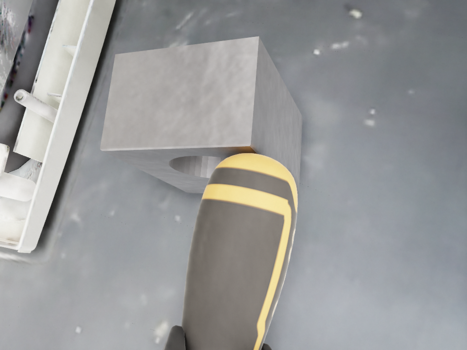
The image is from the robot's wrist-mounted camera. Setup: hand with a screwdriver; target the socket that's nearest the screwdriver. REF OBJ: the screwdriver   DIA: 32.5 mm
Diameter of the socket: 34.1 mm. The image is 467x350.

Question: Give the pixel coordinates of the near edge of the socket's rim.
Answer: (210, 156)
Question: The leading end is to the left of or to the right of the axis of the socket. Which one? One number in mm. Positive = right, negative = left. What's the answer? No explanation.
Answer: 17.0
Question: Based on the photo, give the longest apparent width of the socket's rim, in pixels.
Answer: 87 px
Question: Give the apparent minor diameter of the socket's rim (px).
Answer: 22 px
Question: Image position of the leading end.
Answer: (260, 156)
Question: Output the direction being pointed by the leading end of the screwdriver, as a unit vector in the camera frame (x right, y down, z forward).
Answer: [0.23, -0.95, 0.19]
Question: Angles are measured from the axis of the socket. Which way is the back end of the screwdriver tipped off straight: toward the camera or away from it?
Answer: The back end is tipped away from the camera.
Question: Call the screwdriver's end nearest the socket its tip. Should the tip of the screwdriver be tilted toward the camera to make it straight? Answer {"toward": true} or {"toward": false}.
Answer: {"toward": false}
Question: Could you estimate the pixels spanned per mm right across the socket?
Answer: 2.6
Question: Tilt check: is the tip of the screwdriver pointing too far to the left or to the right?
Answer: right
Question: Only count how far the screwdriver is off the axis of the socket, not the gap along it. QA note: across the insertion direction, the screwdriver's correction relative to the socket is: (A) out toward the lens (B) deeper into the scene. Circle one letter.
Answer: B
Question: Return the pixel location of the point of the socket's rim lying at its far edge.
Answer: (213, 178)
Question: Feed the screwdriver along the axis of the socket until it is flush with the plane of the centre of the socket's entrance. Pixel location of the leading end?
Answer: (260, 155)
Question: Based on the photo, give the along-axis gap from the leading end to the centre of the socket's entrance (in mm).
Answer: 0.7 mm
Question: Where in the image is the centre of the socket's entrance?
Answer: (212, 168)
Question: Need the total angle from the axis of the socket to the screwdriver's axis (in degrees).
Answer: 9°
